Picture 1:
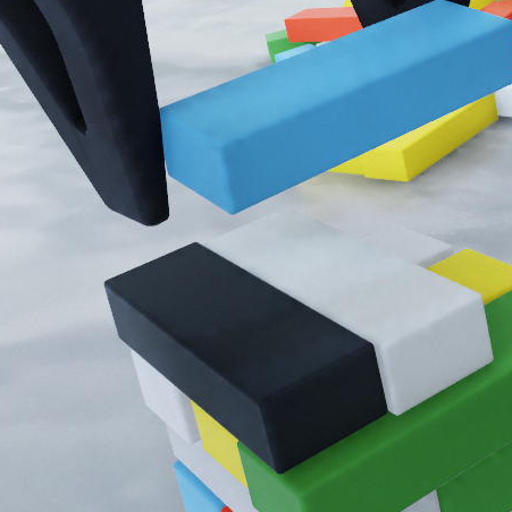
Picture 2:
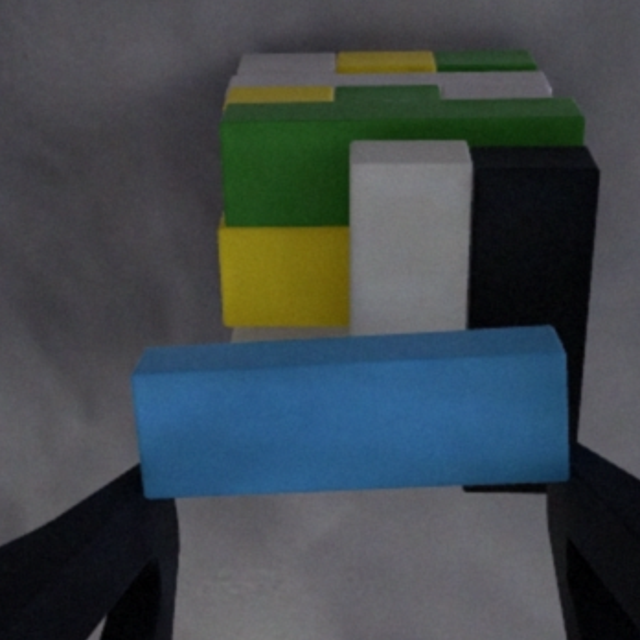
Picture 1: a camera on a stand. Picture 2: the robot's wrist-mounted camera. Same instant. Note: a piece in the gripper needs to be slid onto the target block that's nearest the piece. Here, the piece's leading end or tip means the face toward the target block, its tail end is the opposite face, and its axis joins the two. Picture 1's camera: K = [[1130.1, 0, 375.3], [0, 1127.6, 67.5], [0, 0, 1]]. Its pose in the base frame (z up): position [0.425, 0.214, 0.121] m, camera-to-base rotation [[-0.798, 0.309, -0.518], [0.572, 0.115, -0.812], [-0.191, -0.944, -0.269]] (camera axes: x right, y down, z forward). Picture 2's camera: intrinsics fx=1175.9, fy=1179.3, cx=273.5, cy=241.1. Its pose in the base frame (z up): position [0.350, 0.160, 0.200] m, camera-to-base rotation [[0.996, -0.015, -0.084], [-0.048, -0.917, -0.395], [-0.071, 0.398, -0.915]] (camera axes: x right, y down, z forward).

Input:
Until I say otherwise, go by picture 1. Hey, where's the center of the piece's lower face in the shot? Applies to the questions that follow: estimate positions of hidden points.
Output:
(351, 127)

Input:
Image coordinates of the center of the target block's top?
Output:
(451, 284)

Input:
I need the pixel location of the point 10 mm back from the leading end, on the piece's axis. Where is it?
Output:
(343, 63)

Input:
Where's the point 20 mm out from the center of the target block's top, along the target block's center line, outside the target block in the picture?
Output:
(428, 162)

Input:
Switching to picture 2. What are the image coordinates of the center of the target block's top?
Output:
(285, 279)

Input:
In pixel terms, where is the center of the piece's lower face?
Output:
(349, 396)

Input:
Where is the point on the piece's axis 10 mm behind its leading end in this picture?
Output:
(348, 428)

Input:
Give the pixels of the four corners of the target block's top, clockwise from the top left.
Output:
(215, 227), (351, 225), (353, 328), (222, 329)

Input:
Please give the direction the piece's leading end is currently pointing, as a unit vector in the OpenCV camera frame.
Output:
[0.08, -0.25, 0.97]

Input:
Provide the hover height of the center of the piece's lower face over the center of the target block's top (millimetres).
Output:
29

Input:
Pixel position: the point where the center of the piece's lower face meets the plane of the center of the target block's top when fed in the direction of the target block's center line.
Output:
(352, 296)

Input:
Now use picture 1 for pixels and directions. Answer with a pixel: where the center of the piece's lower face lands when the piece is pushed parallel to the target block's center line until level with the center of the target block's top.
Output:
(389, 305)

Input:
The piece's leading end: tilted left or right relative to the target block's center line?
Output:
Left

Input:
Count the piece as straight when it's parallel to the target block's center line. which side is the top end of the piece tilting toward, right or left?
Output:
right

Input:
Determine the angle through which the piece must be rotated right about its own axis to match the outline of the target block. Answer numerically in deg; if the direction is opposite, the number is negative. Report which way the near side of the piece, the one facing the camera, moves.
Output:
-3

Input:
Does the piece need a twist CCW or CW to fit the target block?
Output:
It needs a 3° twist CW.

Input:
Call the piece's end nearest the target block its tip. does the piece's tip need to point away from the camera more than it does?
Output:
no

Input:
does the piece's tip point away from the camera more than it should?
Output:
yes

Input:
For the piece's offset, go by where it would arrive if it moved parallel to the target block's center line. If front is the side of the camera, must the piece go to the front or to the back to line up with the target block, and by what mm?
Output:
To the back, 3 mm.
